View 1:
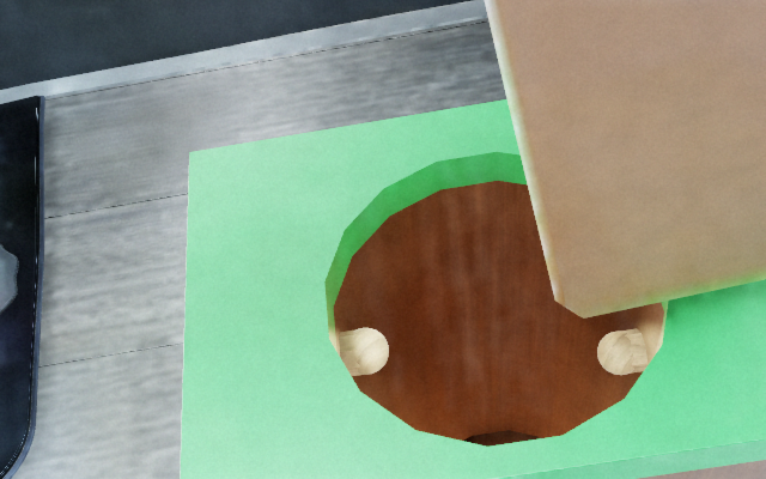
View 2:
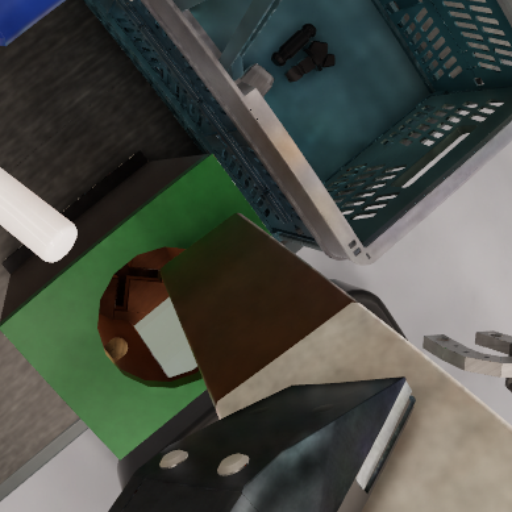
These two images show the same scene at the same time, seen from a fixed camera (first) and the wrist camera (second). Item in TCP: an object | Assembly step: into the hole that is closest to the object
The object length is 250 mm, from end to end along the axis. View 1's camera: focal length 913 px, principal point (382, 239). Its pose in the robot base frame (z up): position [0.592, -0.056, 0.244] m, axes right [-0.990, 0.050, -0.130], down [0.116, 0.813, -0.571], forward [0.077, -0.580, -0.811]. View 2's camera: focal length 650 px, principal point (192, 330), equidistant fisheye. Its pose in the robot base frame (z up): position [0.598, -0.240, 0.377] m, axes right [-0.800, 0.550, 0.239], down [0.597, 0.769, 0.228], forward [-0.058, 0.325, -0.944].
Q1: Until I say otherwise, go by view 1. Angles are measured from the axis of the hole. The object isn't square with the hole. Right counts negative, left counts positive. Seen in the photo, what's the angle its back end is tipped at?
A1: 7°

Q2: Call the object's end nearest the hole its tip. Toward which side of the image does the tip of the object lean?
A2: Right
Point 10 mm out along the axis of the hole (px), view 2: (174, 324)
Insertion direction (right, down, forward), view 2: [-0.24, -0.23, 0.94]
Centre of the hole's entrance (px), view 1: (491, 283)

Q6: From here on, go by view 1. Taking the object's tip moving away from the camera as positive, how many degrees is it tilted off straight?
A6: 4°

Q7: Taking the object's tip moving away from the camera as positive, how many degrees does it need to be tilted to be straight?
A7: -4°
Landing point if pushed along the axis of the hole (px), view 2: (216, 271)
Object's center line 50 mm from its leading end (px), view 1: (642, 12)
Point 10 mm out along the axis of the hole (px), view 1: (490, 255)
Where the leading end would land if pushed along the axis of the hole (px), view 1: (643, 243)
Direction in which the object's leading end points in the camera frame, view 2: [-0.15, -0.33, 0.93]

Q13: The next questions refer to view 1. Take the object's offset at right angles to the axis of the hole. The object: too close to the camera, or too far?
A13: Too far

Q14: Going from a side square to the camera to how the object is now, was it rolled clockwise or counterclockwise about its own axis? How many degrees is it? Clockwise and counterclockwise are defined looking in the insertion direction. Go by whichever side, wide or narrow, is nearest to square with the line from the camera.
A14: Counterclockwise, 13 degrees
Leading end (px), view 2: (223, 275)

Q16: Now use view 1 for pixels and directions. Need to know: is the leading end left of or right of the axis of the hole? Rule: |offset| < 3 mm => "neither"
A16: Right

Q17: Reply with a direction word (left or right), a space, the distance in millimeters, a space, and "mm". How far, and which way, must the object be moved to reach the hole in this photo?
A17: left 29 mm
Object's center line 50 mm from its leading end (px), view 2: (249, 309)
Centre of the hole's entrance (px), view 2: (169, 319)
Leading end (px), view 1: (650, 207)

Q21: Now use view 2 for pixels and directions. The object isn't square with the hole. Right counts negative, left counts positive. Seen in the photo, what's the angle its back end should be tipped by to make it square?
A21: -5°

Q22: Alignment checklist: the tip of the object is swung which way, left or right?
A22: right
